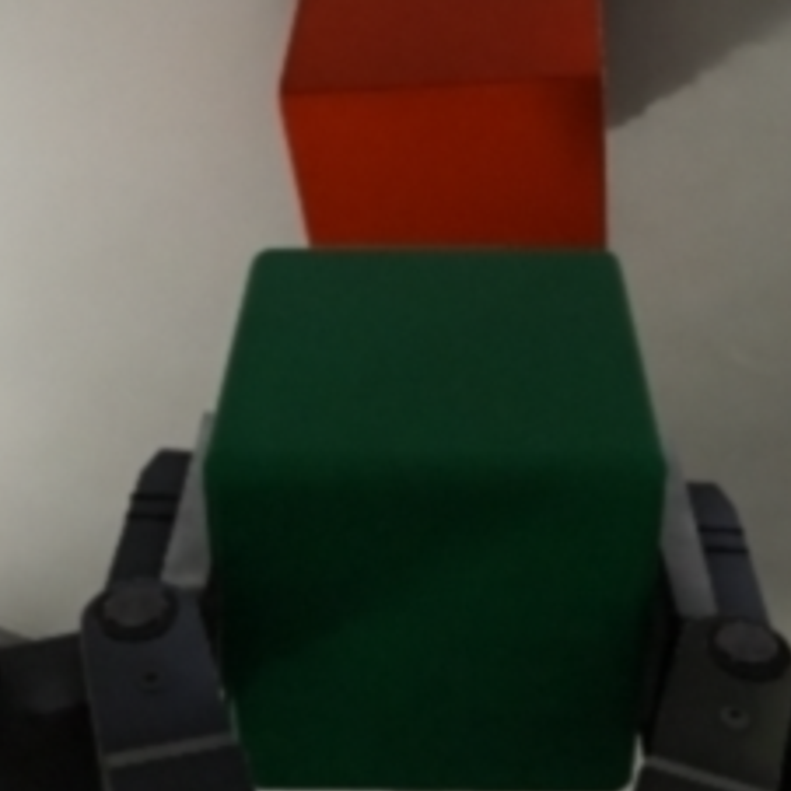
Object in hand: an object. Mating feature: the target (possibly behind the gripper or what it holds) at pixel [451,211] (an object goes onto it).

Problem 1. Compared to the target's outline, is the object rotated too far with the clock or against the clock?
with

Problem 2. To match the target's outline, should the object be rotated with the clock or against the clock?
against

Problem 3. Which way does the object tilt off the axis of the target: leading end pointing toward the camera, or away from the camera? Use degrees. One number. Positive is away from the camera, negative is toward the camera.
14

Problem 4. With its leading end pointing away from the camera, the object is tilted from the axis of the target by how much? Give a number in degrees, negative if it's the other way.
14

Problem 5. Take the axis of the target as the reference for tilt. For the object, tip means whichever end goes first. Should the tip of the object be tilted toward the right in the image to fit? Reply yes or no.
yes

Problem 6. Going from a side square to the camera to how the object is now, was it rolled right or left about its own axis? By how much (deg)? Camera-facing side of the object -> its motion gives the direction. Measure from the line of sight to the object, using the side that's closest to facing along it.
Right, 1°

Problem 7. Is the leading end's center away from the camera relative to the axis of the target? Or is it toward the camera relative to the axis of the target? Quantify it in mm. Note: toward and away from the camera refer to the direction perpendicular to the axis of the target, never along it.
Away, 4 mm

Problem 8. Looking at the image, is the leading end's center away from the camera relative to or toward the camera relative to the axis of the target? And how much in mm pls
Away, 4 mm
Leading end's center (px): (433, 400)
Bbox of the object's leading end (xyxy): [252, 242, 619, 541]
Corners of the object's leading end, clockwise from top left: (252, 242), (619, 243), (595, 541), (271, 537)
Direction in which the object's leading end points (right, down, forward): [0.03, -0.52, 0.86]
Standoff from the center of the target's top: 38 mm
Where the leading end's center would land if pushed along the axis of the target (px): (446, 228)
